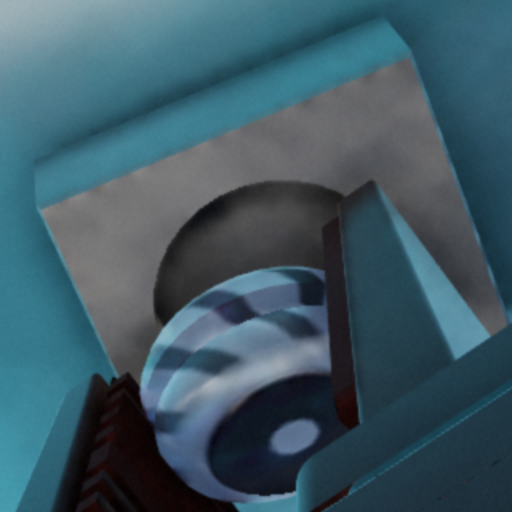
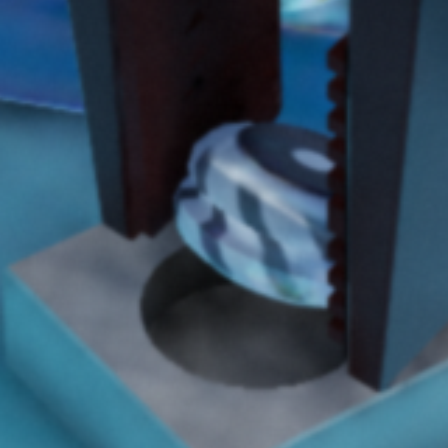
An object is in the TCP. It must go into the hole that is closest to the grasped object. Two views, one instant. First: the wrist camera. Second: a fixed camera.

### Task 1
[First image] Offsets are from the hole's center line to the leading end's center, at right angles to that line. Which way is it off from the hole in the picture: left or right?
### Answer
Left
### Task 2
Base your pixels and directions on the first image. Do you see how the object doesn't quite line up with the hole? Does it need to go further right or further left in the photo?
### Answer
It needs to go further right.
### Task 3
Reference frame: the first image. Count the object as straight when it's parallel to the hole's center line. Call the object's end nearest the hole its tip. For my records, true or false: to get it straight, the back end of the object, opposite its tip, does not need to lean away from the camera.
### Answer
True
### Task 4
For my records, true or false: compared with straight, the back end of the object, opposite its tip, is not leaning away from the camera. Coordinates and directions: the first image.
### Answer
False
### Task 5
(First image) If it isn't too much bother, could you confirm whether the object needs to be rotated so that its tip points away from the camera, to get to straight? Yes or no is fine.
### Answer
Yes
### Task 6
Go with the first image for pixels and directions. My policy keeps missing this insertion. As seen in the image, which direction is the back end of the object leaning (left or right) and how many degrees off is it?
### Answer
Right, 4 degrees
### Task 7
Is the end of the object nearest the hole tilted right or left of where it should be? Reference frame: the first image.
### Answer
left
